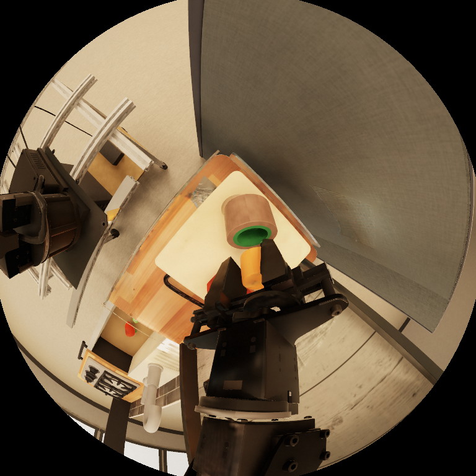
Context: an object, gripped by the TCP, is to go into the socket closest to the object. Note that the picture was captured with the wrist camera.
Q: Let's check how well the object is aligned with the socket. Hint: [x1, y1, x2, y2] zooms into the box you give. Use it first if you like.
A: [190, 210, 290, 310]
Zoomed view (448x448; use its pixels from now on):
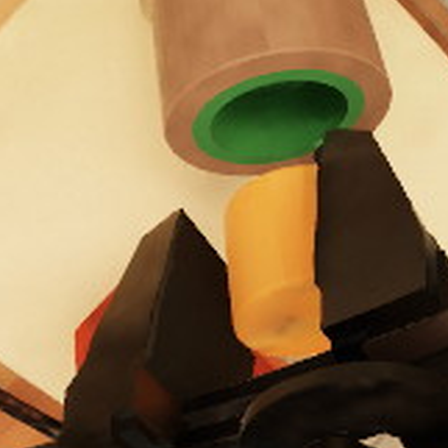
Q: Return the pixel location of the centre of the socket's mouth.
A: [279, 121]
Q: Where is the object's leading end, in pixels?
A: [293, 209]
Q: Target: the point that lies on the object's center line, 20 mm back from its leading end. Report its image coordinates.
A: [309, 298]
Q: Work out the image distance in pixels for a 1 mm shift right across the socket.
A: 5.0
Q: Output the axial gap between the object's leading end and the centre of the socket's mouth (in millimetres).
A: 18 mm
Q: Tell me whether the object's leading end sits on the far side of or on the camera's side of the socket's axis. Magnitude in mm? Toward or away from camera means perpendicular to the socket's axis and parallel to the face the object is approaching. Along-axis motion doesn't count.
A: Far side, 3 mm
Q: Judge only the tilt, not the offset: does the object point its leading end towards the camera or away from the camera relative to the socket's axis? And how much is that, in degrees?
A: Away, 13.7°
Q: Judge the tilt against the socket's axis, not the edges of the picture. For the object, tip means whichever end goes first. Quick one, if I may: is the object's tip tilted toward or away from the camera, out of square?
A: Away
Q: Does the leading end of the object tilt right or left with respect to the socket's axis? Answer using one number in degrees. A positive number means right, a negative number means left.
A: +0.6
